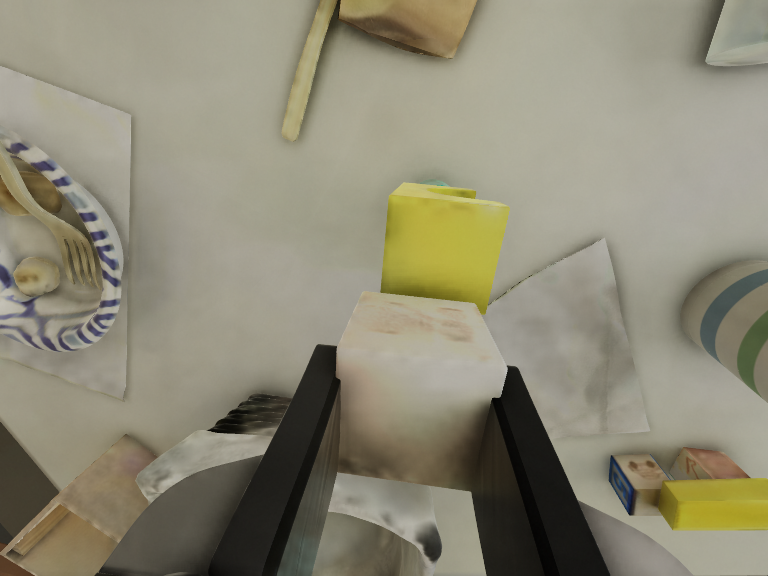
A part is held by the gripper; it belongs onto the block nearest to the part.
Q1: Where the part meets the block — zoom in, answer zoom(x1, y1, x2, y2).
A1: zoom(190, 140, 600, 550)
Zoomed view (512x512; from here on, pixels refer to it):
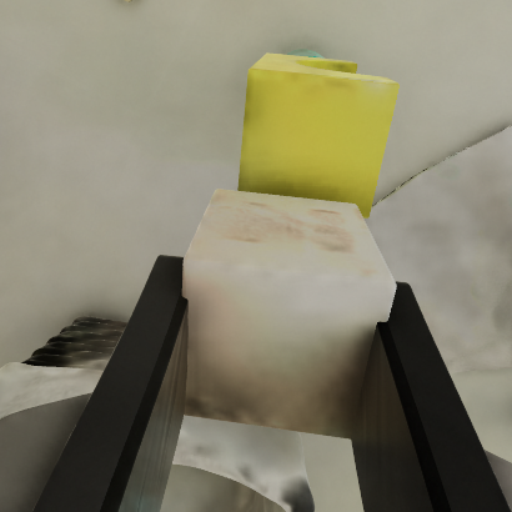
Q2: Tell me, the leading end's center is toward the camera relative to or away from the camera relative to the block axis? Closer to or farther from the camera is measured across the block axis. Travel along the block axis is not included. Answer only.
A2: away
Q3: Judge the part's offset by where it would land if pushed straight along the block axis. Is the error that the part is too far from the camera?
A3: Yes
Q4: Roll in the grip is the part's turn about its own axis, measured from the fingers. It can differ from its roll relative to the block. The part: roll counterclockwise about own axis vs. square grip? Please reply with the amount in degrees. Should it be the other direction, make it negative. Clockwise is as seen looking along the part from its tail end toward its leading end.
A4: -1
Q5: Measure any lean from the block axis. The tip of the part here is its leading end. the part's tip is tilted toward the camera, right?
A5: no
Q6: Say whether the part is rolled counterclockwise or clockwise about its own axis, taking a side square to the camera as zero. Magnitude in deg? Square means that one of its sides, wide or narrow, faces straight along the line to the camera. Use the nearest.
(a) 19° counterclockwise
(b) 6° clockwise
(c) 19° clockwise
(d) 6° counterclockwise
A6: b
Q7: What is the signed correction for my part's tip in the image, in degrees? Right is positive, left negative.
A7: 2°
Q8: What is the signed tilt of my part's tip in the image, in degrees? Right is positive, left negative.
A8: -2°
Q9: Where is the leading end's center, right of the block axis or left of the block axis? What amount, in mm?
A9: left, 7.7 mm
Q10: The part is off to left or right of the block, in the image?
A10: Left
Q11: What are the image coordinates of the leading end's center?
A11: [277, 257]
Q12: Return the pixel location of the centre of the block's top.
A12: [311, 147]
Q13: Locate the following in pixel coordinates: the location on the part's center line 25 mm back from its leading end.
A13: [276, 340]
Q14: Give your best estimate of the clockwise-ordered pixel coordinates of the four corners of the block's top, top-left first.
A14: [247, 66], [401, 82], [369, 220], [235, 203]
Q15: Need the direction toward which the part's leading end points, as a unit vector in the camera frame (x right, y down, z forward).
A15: [0.09, -0.33, 0.94]
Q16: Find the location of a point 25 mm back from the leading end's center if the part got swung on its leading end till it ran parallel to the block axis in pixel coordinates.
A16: [272, 345]
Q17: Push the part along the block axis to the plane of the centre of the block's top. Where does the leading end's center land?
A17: [278, 239]
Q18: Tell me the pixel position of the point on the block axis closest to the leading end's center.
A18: [313, 158]
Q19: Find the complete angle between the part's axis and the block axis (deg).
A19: 3°
